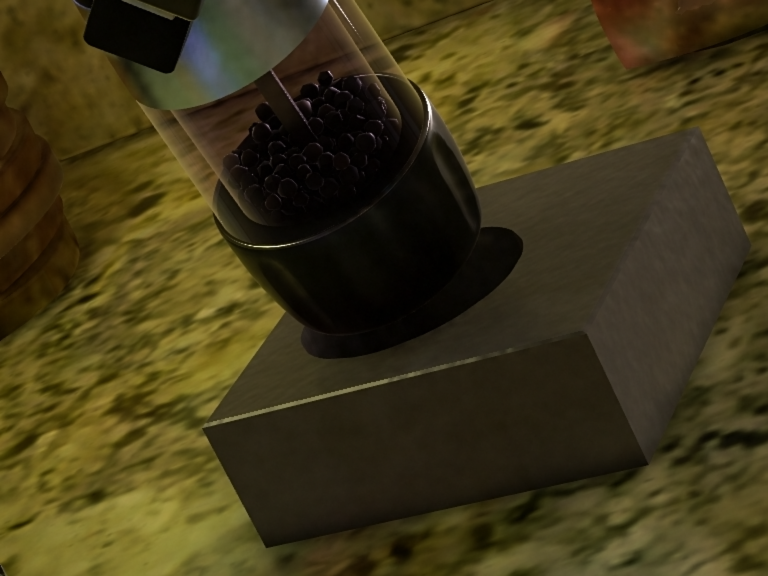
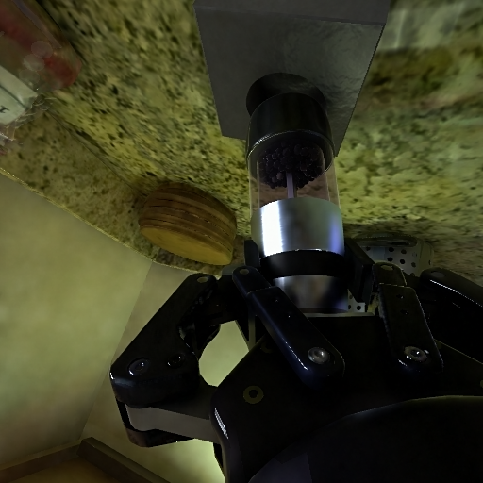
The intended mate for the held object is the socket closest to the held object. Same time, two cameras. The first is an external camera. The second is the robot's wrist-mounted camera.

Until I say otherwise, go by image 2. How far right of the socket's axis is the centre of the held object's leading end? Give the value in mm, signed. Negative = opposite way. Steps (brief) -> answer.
Leading end at [286, 123], socket at [285, 110]
Gap along the axis ≈ 12.0 mm
Pushed straight in, it lands at [289, 110]
Its miss has a component of 4.6 px right
Scale that way ≈ 1.33 px/mm
Offset = 4.6 / 1.33 = 3.5 mm
=> 3.5
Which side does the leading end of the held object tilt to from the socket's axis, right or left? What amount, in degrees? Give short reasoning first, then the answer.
Leading end at [286, 123]
50 mm back along its center line: [291, 180]
If it were straight, that would be at [268, 180]
The difference has a component of 20.9 px right
At about 1.48 px/mm, that's 20.9 / 1.48 = 14.1 mm
Its tail end leans asin(14.1 / 50) = 16° that way, so its leading end points left
=> Left, 16°
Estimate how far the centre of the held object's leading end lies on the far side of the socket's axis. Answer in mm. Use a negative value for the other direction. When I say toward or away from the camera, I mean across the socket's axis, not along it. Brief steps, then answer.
Image 2: leading end at [286, 123], socket at [285, 110]
Image 1: leading end at [387, 257], socket at [411, 291]
Let g be the gap along the axis, d the offset away from image 2's camera, and s the offset to the right in image 2
s ≈ 3.5 mm
In image 2 it looks 8.1 mm out along the axis: 0.72 g + 0.7 d - 0.01 s = 8.1
In image 1 it looks -1.7 mm across the axis (right is positive): -0.76 d - 0.65 s = -1.7
Solving: g = 12.0 mm, d = -0.8 mm
=> -0.8
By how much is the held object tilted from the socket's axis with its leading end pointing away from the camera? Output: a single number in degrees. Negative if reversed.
5
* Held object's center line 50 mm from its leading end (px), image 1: [290, 116]
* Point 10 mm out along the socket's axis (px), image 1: [394, 257]
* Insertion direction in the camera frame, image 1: [0.42, 0.84, 0.34]
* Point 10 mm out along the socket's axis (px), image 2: [282, 120]
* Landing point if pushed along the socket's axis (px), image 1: [407, 298]
